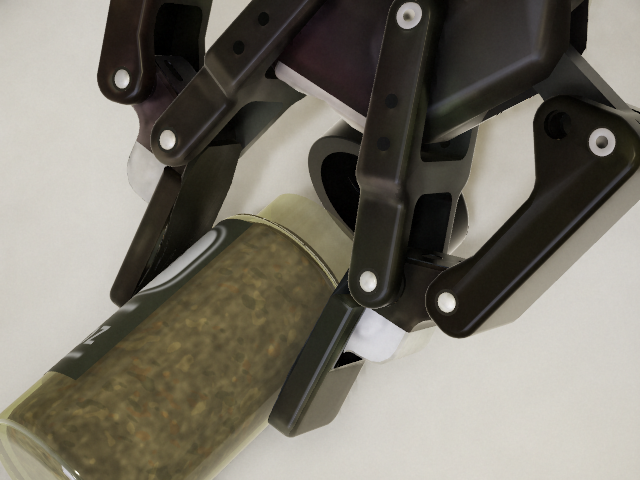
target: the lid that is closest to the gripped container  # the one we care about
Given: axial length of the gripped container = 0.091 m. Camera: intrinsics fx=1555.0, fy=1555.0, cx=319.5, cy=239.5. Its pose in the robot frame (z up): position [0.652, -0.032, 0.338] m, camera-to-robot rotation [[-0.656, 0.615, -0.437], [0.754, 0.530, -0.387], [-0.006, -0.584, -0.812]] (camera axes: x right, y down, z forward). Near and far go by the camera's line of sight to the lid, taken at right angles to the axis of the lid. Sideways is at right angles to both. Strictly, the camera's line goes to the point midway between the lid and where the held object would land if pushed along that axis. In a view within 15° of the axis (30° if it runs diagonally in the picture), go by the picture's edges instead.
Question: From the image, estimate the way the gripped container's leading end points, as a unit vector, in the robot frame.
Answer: [-1.00, 0.00, -0.02]
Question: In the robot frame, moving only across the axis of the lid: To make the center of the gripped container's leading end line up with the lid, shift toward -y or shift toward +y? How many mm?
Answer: +y, 0.4 mm
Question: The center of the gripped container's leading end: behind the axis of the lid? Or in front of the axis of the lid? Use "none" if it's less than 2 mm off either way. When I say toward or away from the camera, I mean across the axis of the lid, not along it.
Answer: none
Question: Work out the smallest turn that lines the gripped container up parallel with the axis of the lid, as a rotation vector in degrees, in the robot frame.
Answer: [0, 1, 0]
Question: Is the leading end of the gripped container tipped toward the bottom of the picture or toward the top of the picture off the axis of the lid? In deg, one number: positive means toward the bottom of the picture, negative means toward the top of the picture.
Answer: 0.8
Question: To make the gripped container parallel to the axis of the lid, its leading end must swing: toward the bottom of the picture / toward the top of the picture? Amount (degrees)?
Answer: up, 0.8°
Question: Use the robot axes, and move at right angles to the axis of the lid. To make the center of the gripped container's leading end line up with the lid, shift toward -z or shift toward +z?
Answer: -z
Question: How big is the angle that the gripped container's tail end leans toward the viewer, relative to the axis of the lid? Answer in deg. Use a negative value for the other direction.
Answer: 1.1
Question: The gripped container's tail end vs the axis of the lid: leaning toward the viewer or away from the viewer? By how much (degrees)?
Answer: toward, 1.1°
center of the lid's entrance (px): (372, 207)
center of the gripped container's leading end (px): (322, 249)
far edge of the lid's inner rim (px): (350, 228)
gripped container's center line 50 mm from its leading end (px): (181, 379)
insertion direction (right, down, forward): [0.66, -0.62, 0.43]
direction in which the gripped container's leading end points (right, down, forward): [0.66, -0.60, 0.45]
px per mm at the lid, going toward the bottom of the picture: 3.9
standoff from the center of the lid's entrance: 19.0 mm
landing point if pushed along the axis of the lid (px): (371, 203)
